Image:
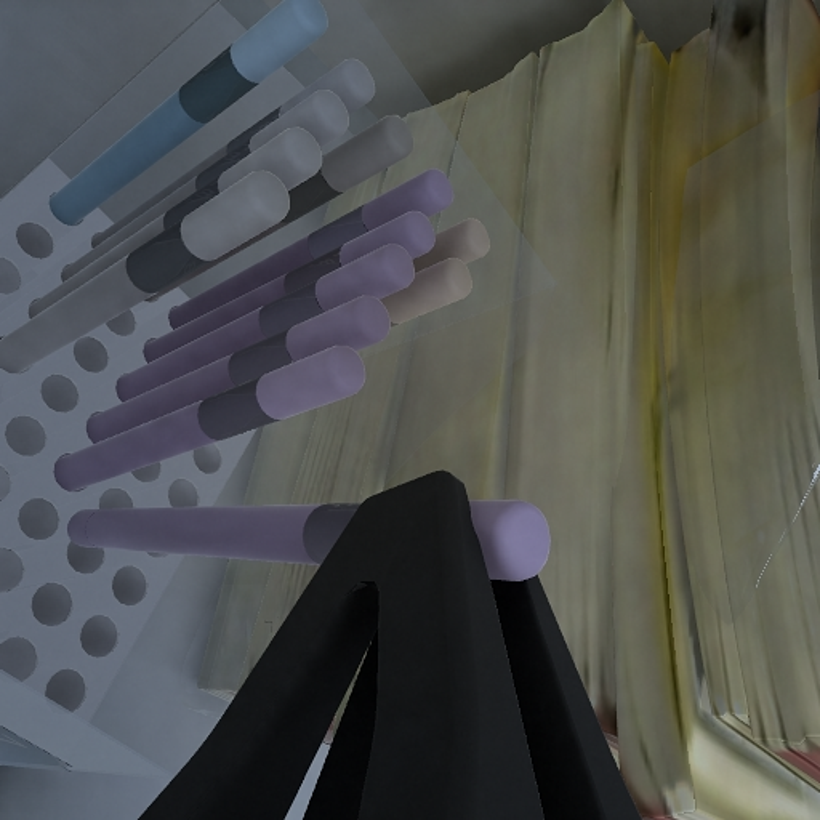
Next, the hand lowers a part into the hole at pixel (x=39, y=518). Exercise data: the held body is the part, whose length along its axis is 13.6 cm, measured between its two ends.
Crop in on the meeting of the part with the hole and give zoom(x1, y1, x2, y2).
zoom(0, 420, 230, 650)
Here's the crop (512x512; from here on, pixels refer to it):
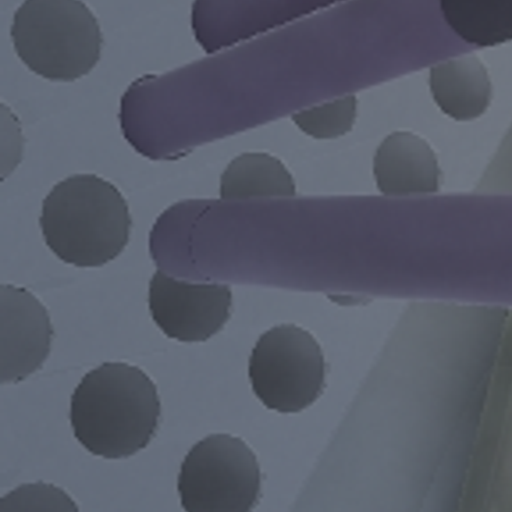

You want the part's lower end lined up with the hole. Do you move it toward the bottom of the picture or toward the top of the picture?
Up

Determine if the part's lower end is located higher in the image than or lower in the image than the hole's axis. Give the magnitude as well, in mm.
Lower, 5 mm
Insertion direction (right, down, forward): [-0.74, 0.23, 0.63]

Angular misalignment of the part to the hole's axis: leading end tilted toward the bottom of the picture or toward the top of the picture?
Up

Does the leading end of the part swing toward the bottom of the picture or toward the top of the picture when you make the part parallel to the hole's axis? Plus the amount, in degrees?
Down, 6°
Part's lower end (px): (186, 240)

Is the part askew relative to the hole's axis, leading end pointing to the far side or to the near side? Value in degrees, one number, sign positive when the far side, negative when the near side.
10

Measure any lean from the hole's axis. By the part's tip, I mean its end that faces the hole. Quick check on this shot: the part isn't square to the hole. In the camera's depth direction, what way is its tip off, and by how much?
Away from the camera, 10°
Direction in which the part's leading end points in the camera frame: [-0.65, 0.10, 0.75]
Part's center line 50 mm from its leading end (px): (397, 246)

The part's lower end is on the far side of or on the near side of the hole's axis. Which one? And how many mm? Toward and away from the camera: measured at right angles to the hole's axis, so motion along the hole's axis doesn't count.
Far side, 8 mm

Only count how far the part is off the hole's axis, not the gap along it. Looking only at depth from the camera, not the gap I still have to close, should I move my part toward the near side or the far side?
Toward the near side.
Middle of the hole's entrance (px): (88, 220)
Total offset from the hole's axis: 9 mm
